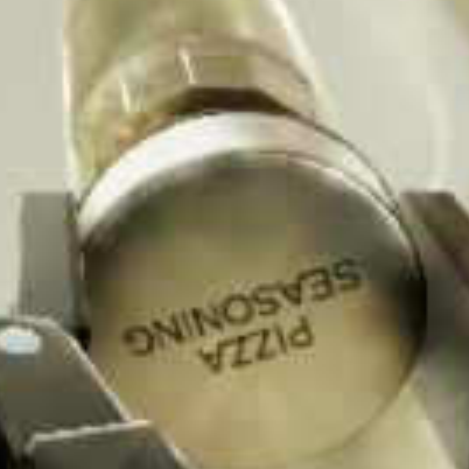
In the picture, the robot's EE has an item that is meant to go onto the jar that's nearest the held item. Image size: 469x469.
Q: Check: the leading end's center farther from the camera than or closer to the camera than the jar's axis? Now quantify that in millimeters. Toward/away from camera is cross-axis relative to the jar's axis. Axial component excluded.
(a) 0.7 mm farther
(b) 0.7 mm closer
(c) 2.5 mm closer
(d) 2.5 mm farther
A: d
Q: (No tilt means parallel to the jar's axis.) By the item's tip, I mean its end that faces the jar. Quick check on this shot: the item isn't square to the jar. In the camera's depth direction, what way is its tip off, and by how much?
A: Away from the camera, 6°
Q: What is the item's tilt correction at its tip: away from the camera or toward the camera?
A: The tip needs 6° toward the camera.
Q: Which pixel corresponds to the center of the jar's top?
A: (212, 200)
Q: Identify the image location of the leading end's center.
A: (233, 269)
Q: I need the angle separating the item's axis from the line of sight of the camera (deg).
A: 25°
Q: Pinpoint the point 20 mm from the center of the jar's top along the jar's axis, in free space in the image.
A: (231, 273)
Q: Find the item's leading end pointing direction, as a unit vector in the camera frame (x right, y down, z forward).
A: [0.02, -0.34, 0.94]
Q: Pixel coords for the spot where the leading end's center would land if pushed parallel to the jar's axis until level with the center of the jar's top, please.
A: (219, 215)
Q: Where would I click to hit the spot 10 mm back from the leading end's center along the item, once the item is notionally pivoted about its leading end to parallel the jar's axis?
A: (244, 310)
